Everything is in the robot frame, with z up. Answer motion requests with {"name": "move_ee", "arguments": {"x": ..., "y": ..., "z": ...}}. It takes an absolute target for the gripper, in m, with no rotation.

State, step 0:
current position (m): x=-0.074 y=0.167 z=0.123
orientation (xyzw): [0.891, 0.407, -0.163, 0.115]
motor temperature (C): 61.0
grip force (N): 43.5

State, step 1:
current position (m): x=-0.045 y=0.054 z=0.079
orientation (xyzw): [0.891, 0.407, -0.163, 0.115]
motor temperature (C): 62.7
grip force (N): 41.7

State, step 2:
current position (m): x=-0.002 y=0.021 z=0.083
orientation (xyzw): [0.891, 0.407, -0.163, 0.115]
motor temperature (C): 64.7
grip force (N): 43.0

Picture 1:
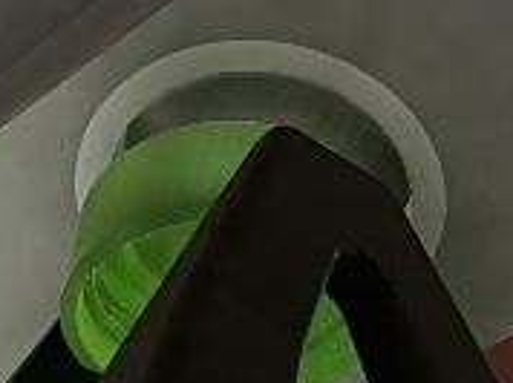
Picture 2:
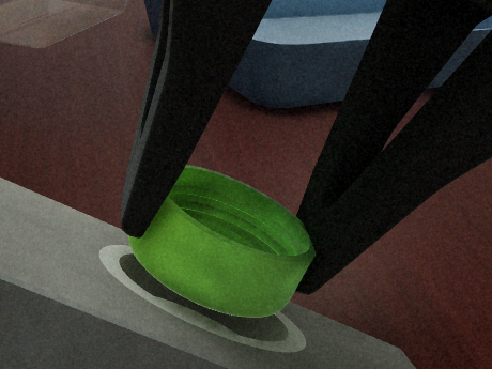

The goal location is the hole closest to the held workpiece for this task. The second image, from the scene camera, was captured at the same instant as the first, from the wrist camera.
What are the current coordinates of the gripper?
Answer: x=-0.002 y=0.021 z=0.083

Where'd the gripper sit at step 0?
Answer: x=-0.074 y=0.167 z=0.123
